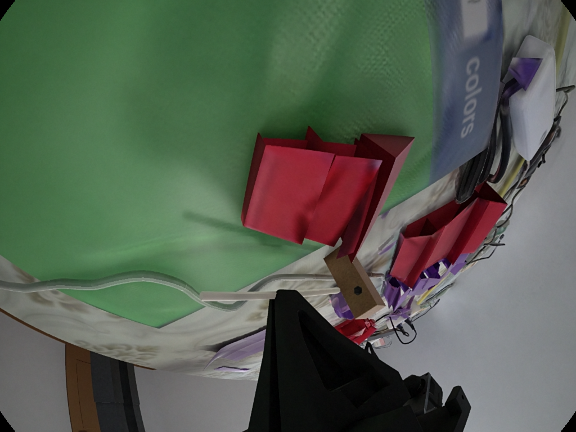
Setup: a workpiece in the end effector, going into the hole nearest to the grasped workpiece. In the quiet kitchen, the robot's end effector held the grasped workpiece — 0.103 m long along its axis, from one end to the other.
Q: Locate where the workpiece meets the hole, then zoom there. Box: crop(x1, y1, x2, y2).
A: crop(280, 230, 380, 330)
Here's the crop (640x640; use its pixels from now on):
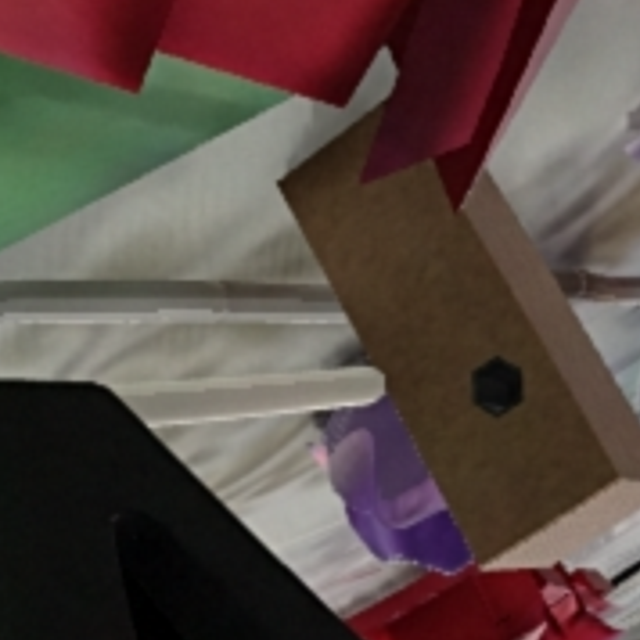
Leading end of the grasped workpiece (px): [373, 384]
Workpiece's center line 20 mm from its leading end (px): [266, 395]
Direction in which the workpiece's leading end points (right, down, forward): [0.71, 0.19, 0.68]
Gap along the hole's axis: 14 mm
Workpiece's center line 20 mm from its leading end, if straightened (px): [289, 365]
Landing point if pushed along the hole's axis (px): [423, 395]
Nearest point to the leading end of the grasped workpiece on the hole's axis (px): [452, 375]
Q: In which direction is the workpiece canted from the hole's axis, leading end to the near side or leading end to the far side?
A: Near side
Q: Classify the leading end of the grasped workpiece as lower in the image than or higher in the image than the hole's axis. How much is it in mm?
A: 3 mm lower
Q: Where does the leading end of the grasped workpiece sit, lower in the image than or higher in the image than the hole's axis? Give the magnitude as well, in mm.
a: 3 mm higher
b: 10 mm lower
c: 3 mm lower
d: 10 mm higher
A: c
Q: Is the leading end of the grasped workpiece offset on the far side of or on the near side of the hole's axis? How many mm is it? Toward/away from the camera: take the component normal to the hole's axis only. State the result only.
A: 9 mm to the far side
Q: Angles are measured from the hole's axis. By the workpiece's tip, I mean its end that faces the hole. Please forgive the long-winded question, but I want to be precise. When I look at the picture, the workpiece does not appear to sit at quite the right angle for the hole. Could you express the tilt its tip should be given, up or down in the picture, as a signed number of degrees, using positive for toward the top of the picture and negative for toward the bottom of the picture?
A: -10°
